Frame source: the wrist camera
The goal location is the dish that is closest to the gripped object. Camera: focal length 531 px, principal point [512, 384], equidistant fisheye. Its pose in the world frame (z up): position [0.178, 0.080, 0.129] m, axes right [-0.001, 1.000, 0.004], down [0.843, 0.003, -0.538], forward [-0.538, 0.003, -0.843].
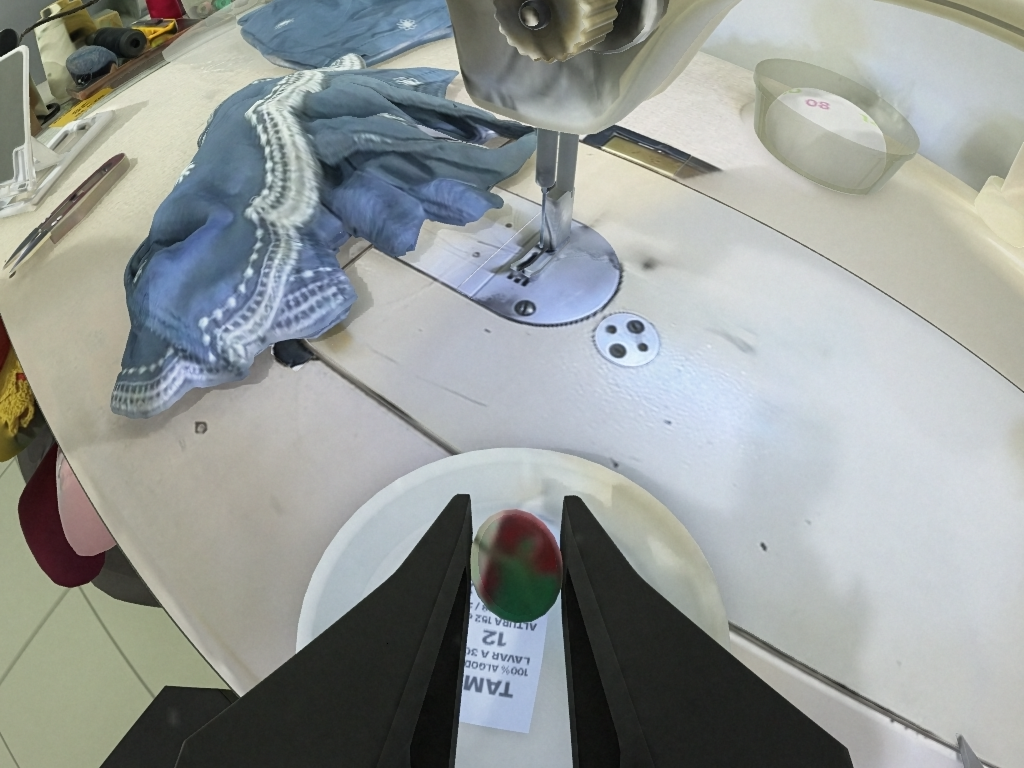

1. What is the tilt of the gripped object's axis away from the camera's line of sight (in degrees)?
6 deg

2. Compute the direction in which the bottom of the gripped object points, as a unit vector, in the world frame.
[-0.12, 0.01, -0.99]

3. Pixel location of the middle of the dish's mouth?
[514, 649]

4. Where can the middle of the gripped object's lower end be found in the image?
[515, 568]

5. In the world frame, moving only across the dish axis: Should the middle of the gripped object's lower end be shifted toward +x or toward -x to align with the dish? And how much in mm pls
+x, 16.3 mm

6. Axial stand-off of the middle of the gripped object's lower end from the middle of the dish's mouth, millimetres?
Can't tell exactly from nearly end-on: roughly 8 to 22 mm. A look from the side would help.

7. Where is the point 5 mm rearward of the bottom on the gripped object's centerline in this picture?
[515, 565]

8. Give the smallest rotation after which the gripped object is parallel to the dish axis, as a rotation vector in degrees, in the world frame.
[-1, -7, 0]

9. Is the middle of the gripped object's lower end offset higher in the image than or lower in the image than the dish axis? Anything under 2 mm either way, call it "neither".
Higher

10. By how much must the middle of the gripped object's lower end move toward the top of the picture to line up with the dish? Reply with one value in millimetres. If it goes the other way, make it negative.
-16.3

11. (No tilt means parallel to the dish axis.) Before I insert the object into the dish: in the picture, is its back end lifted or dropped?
Dropped

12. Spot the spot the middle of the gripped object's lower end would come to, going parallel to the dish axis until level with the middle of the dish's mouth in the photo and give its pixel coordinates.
[514, 585]
